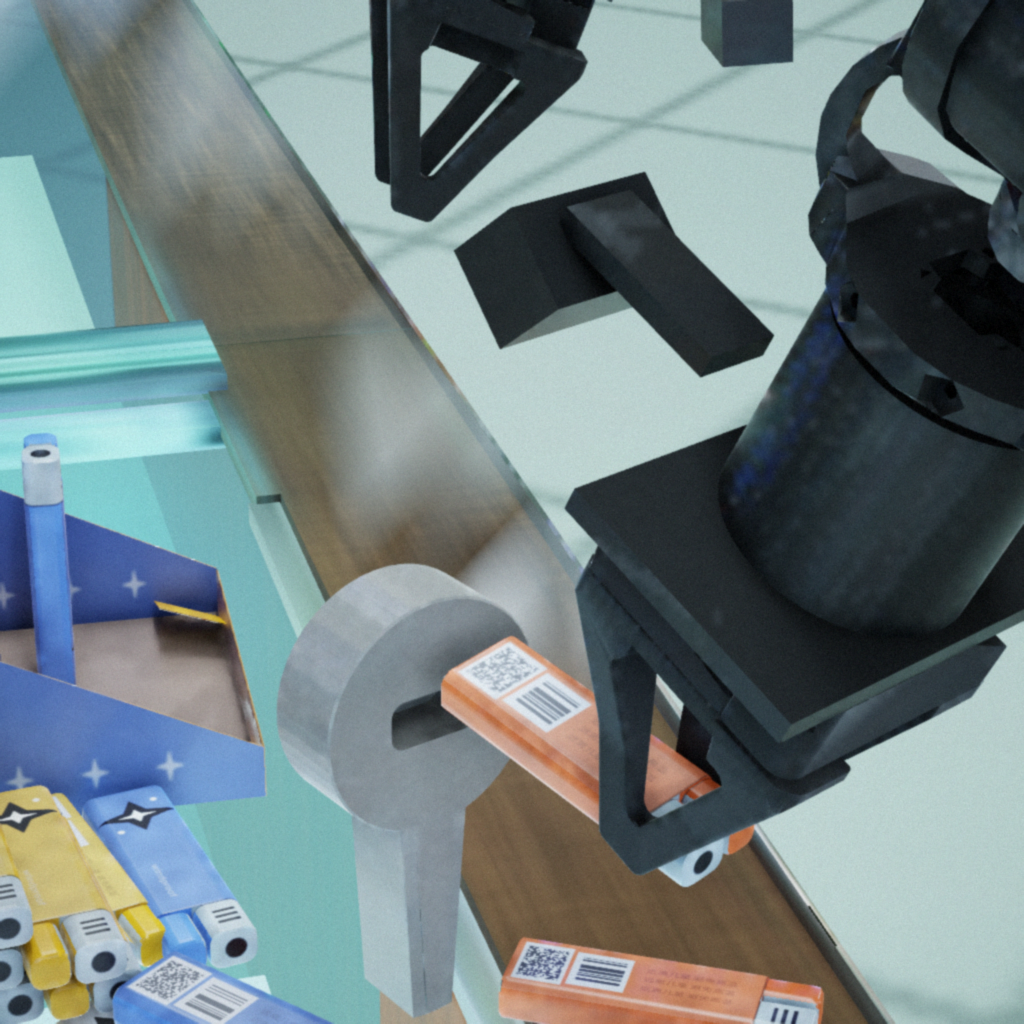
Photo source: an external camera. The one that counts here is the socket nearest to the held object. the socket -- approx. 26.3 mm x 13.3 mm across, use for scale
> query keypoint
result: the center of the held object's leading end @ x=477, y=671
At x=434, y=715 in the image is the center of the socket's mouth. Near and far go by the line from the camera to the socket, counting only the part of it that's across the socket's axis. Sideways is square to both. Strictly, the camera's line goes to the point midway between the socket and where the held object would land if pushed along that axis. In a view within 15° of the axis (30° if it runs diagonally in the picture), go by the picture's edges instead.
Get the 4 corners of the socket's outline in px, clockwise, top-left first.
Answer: x=391, y=707, x=477, y=677, x=476, y=724, x=391, y=754
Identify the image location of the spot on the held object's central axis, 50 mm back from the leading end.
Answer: x=622, y=776
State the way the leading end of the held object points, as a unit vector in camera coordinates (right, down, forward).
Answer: [-0.68, -0.46, 0.58]
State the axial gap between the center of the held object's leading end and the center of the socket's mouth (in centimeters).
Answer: 1.37 cm
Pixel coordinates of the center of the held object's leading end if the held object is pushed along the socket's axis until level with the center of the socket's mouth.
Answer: x=444, y=650
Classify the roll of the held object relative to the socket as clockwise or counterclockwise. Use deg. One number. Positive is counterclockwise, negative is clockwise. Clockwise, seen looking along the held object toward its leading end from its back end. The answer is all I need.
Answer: 8.2
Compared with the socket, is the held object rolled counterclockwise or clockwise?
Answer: Counterclockwise
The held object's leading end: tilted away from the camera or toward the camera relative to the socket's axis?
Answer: Toward
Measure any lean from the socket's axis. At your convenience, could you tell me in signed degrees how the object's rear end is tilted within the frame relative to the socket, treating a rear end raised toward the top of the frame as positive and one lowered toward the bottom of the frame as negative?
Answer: -3.0°
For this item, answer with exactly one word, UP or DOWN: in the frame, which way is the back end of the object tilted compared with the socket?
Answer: DOWN
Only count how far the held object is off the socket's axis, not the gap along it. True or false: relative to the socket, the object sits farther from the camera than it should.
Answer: False
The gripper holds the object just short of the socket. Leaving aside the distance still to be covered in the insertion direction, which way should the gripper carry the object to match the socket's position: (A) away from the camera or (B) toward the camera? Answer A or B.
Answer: A
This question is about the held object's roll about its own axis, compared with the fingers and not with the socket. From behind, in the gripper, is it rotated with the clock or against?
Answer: against
